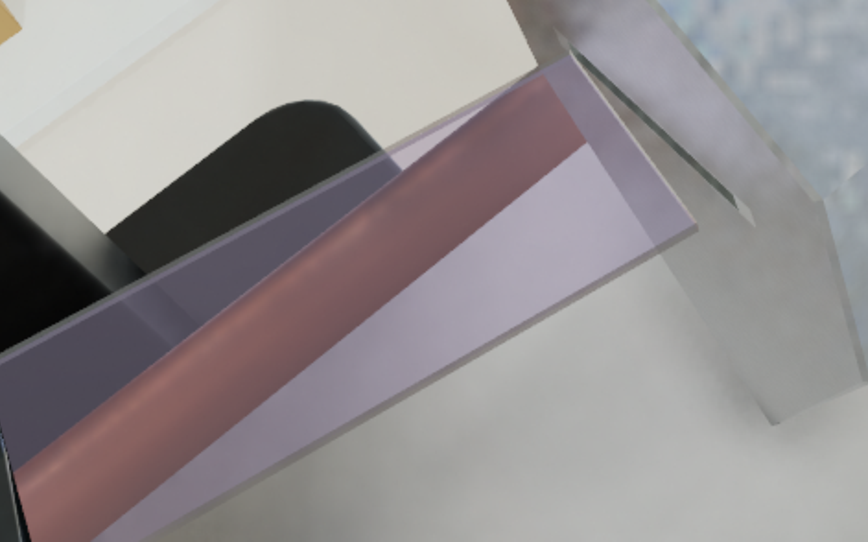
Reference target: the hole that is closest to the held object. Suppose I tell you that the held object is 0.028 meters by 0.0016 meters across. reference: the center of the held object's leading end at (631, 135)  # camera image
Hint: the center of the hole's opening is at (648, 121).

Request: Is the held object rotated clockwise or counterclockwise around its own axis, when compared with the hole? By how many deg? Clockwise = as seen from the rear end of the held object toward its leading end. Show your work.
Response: Across its leading end, its midline runs from (570, 54) to (698, 226)
Matched to the hole, that would run from (571, 56) to (697, 224)
So it's rolled about 1° clockwise
Final answer: Clockwise, 1 degree
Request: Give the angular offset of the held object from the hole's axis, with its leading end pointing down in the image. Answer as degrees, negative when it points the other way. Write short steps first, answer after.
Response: Leading end at (631, 135)
50 mm back along its center line: (197, 375)
If it were straight, that would be at (239, 442)
The difference has a component of 79.4 px up in the image
At about 10.11 px/mm, that's 79.4 / 10.11 = 7.9 mm
Its rear end leans asin(7.9 / 50) = 9° that way, so its leading end points down in the image
Final answer: 9
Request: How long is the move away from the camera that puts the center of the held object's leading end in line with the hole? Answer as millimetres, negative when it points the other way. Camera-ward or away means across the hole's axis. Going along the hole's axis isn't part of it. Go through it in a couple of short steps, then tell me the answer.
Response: Leading end at (631, 135), hole at (648, 121)
Gap along the axis ≈ 2.6 mm
Pushed straight in, it lands at (649, 121)
Its miss has a component of 1.2 px closer to the camera
Scale that way ≈ 2.0 px/mm
Offset = 1.2 / 2.0 = 0.6 mm
Final answer: 0.6
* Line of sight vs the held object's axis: 80 degrees
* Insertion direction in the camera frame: [0.77, -0.60, 0.21]
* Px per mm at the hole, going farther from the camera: 2.0
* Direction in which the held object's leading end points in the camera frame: [0.86, -0.47, 0.19]
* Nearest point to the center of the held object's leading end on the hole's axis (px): (629, 136)
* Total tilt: 9 degrees
